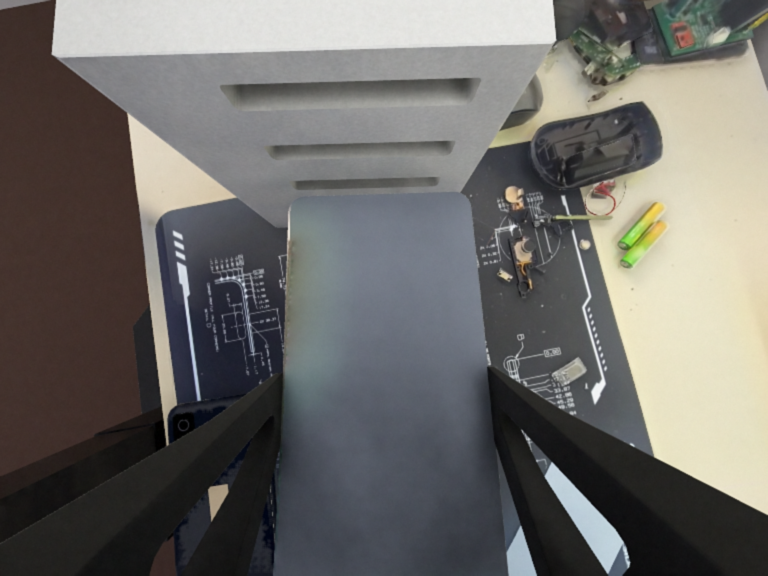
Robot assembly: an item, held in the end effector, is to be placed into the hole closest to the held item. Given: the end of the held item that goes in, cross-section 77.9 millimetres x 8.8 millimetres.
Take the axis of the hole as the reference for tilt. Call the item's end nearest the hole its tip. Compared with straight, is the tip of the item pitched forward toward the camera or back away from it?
The tip is pitched back away from the camera.
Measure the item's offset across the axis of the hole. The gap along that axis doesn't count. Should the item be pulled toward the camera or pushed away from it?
pulled
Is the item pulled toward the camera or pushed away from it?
pushed
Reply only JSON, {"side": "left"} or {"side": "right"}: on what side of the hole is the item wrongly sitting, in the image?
{"side": "right"}
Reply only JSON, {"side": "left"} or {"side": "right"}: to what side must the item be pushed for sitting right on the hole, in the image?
{"side": "left"}
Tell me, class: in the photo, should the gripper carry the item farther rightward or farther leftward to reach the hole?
It should carry it farther leftward.
